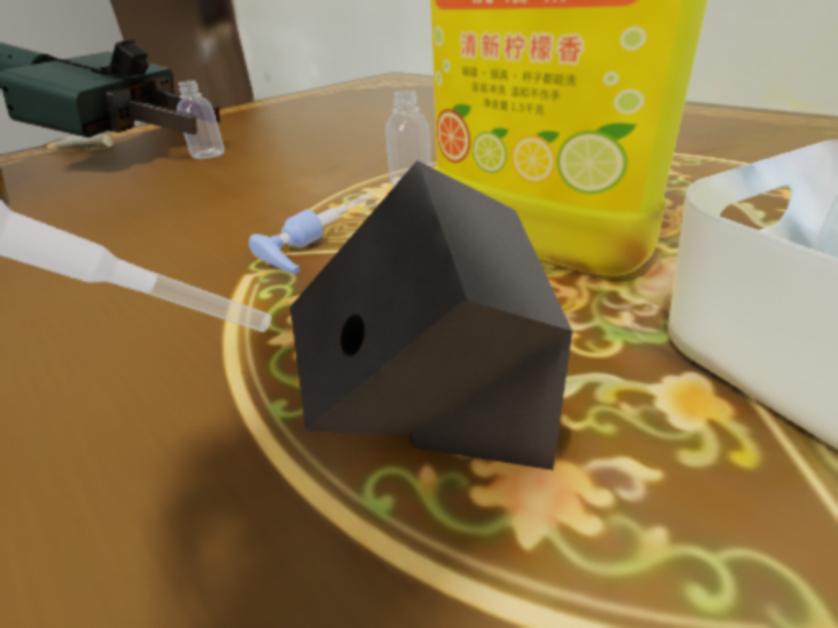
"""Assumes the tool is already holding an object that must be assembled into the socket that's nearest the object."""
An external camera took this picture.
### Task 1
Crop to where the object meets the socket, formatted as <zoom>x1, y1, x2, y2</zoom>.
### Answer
<zoom>80, 150, 440, 510</zoom>
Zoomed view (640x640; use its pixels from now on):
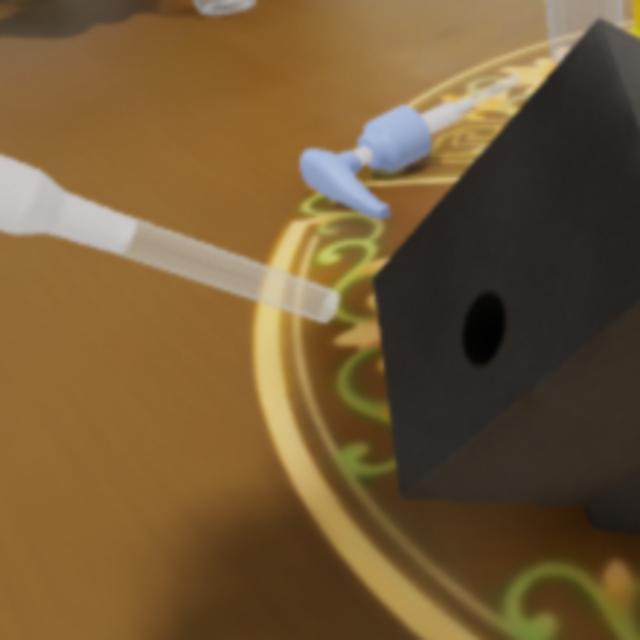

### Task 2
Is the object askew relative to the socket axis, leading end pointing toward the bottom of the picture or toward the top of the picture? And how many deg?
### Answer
Down, 8.3 degrees

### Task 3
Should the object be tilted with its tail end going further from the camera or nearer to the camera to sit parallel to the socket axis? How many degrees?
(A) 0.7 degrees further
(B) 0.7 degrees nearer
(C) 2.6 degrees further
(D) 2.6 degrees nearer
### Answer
C

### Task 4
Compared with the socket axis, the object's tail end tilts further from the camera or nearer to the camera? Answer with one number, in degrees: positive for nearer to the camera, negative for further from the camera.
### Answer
+2.6

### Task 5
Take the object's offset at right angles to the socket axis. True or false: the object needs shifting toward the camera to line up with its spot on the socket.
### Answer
False

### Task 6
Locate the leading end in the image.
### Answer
(329, 306)

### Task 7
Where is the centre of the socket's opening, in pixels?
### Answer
(483, 328)

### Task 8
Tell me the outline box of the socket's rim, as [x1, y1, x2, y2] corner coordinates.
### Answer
[463, 293, 504, 364]

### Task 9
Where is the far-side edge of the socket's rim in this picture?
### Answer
(464, 325)

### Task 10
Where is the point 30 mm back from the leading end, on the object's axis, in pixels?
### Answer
(102, 228)

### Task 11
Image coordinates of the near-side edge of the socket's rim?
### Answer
(503, 332)

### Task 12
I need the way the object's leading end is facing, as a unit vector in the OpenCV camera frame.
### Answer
[0.68, 0.32, 0.66]

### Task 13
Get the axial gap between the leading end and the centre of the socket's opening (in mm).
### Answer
27.7 mm

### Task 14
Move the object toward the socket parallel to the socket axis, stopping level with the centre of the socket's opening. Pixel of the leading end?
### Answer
(493, 336)

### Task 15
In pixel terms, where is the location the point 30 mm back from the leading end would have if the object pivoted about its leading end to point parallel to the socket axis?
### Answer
(88, 263)
